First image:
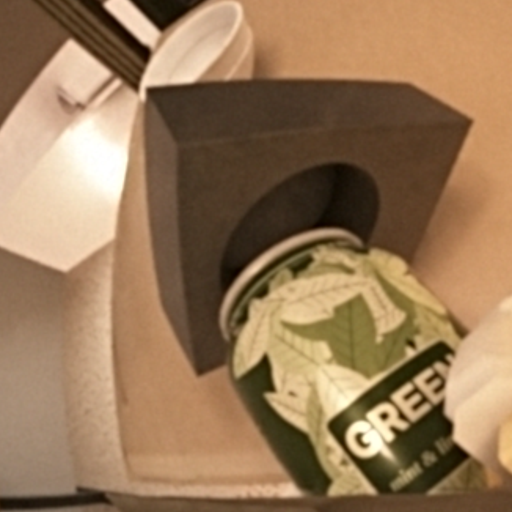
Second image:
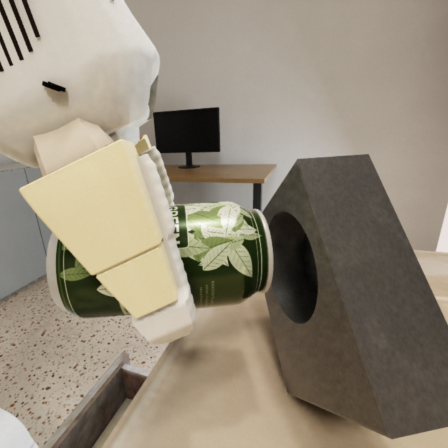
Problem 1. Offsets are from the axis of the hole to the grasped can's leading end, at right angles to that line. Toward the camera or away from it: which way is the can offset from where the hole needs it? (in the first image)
Toward
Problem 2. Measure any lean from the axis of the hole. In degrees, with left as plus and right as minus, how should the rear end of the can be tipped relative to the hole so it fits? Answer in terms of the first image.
-3°
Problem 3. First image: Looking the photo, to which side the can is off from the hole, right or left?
Left
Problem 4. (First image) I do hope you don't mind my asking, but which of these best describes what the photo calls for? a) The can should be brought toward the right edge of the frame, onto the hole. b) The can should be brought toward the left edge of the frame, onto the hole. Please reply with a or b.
a
